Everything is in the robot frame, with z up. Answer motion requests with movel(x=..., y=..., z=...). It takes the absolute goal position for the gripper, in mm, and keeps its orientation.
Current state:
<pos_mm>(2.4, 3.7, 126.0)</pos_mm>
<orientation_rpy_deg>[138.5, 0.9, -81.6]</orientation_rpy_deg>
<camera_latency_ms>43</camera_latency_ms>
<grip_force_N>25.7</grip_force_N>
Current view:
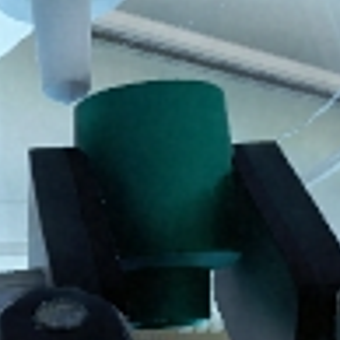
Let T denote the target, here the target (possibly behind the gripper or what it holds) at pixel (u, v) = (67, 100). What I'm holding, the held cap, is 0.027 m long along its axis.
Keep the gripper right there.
movel(x=2.4, y=3.7, z=126.0)
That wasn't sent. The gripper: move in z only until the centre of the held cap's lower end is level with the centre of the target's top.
movel(x=2.4, y=3.7, z=124.5)
